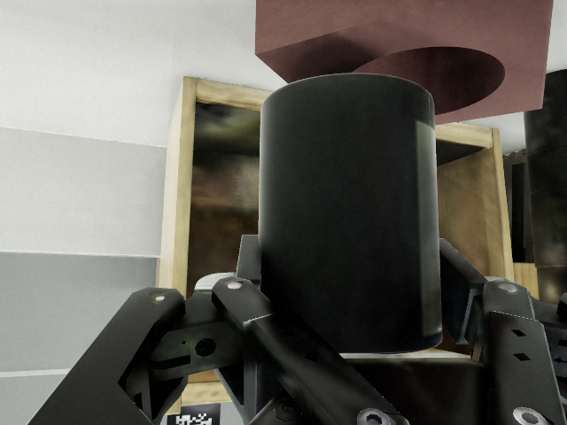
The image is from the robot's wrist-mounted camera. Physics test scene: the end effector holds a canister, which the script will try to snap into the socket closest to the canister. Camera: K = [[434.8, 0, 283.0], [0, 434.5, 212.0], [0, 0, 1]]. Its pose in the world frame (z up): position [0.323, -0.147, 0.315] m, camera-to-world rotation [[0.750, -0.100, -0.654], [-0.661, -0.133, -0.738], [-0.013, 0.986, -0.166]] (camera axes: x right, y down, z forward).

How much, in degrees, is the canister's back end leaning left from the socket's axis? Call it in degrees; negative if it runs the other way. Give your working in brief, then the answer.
Leading end at (344, 105)
50 mm back along its center line: (345, 239)
If it were straight, that would be at (346, 238)
The difference has a component of 1.6 px left
At about 2.82 px/mm, that's 1.6 / 2.82 = 0.6 mm
Its back end leans asin(0.6 / 50) = 1° that way, so its leading end points right
Answer: 1
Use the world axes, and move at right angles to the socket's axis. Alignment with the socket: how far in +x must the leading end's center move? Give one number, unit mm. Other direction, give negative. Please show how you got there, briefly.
Move right ≈ 28.1 mm, along [0.88, -0.47, 0.00]
Move away from the camera ≈ 24.5 mm, along [-0.47, -0.88, 0.00]
x: 28.1 × 0.88 + 24.5 × -0.47 = 13.2 mm
Answer: 13.2
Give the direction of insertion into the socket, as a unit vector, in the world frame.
[0.00, 0.00, -1.00]
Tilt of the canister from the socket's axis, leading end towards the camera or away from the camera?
Towards
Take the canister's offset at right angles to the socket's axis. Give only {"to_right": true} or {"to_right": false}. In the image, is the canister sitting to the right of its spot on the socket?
{"to_right": false}
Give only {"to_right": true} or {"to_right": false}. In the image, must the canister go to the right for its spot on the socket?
{"to_right": true}
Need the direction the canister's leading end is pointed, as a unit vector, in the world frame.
[0.04, 0.06, -1.00]
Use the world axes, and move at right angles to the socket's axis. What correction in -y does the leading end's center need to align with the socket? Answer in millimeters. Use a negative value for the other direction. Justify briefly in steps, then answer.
Move right ≈ 28.1 mm, along [0.88, -0.47, 0.00]
Move away from the camera ≈ 24.5 mm, along [-0.47, -0.88, 0.00]
y: 28.1 × -0.47 + 24.5 × -0.88 = -34.8 mm
Answer: 34.8
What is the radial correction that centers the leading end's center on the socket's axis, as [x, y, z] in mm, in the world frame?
[13.3, -34.8, 0.0]
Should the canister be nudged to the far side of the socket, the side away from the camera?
Yes
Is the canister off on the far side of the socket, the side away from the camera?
No
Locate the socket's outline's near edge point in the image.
(424, 47)
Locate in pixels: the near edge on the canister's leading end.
(335, 71)
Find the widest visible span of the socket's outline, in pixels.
167
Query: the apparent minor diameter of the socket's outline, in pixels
69
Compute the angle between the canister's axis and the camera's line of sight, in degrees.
71
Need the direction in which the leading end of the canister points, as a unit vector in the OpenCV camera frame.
[0.01, -1.00, 0.09]
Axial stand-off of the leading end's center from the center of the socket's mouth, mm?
15.1 mm
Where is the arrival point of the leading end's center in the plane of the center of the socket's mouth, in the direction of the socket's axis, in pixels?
(344, 67)
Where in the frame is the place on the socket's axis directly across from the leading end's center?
(419, 123)
